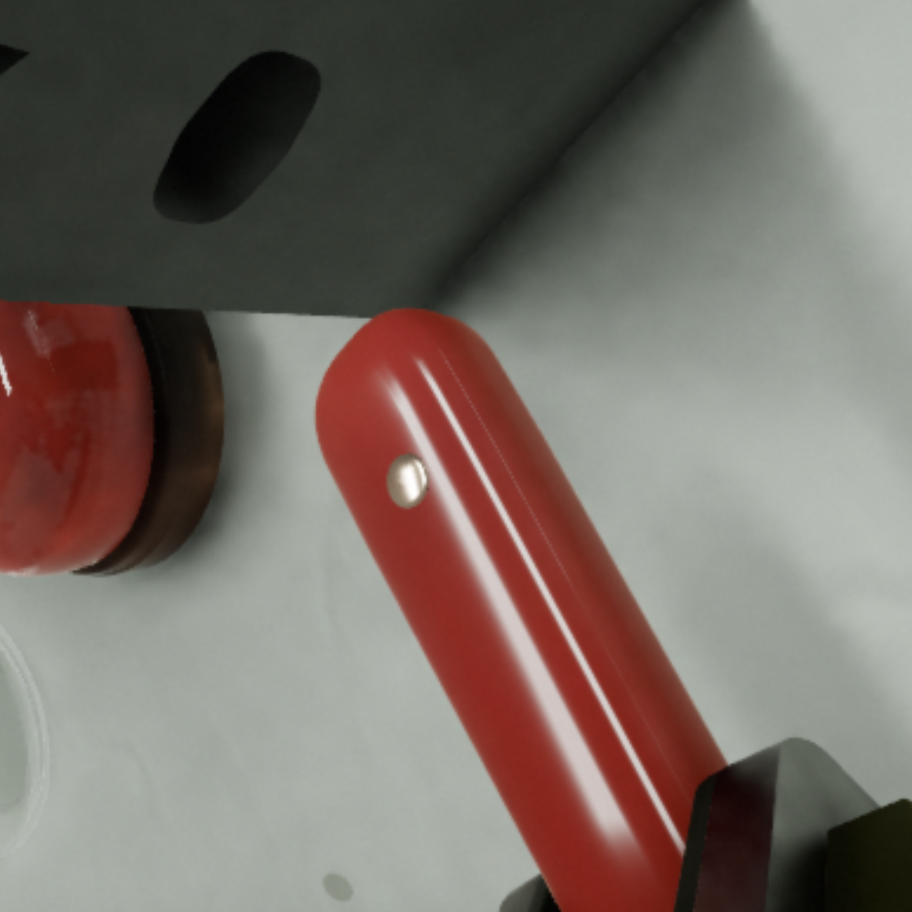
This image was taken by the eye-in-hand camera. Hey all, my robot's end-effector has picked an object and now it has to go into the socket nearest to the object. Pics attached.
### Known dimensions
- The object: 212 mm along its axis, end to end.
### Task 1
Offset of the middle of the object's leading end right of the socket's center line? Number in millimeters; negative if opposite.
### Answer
0.2

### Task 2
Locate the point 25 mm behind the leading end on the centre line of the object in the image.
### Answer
(489, 561)

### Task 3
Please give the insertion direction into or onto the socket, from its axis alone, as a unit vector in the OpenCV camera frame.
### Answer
[-0.52, -0.82, 0.24]

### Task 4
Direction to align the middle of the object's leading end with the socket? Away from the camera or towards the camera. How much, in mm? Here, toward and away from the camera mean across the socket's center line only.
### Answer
0.2 mm towards

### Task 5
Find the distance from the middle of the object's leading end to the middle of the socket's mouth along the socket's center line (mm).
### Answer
25.1

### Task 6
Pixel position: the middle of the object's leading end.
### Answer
(367, 336)

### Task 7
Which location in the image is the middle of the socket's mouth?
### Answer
(236, 144)

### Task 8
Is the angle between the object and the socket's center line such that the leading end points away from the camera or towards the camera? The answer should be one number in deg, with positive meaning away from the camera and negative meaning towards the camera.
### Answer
8

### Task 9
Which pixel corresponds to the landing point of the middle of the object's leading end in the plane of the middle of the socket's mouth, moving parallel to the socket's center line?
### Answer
(238, 144)
